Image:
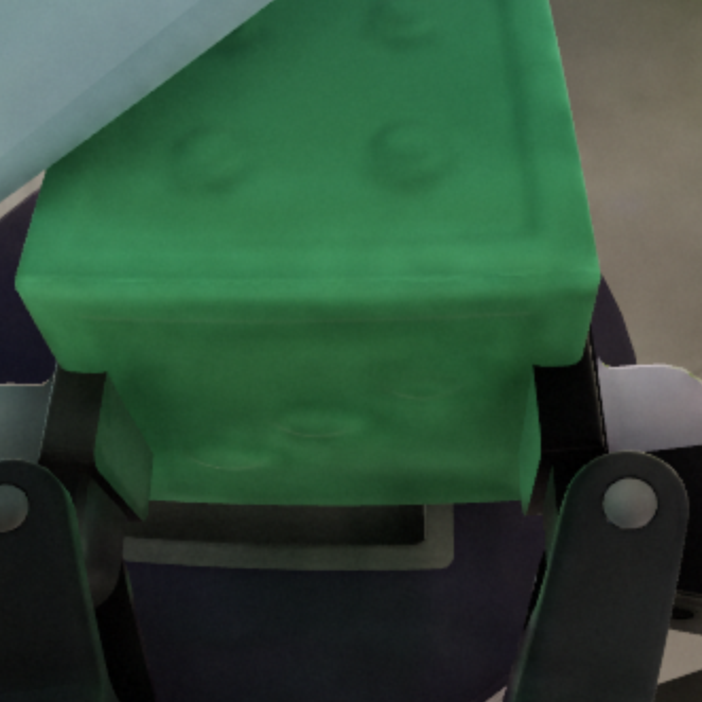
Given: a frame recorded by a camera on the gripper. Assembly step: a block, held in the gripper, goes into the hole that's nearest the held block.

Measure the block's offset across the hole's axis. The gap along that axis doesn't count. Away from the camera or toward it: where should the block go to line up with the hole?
Away from it

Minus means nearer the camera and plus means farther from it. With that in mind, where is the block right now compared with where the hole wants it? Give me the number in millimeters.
-6.6 mm

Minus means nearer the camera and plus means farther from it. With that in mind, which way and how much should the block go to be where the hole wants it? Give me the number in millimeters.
+6.6 mm

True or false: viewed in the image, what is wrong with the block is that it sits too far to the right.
True

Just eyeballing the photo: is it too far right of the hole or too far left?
It's too far right.
